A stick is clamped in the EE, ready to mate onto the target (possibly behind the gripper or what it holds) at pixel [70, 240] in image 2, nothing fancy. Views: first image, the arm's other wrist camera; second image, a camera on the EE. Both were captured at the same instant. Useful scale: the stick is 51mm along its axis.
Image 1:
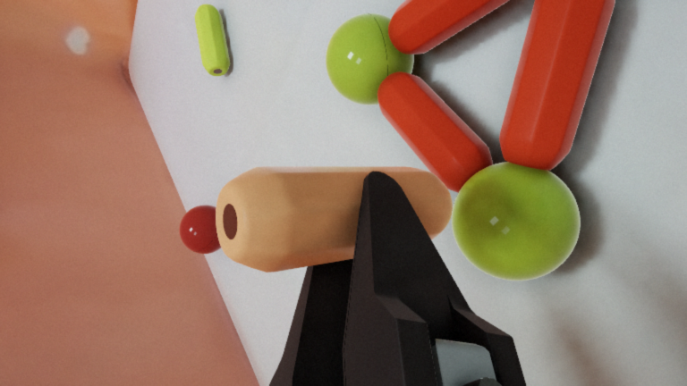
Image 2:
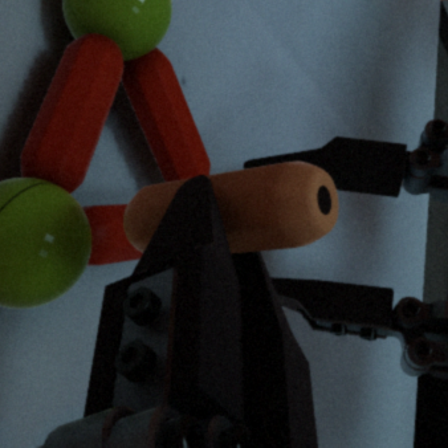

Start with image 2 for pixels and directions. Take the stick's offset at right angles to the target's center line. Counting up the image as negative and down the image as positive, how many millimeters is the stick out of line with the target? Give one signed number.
-3.3 mm
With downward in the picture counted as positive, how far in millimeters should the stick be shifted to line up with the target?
+3.3 mm
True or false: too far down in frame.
False
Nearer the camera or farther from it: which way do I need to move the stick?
Nearer the camera.
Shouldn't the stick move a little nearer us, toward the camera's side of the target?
Yes
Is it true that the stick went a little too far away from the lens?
Yes
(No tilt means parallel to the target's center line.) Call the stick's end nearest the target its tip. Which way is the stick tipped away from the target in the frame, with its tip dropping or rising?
dropping
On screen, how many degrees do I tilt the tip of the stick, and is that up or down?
3°, up
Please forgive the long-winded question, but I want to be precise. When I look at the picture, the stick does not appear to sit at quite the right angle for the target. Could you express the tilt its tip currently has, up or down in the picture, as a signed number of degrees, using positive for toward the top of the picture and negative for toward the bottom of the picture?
-3°
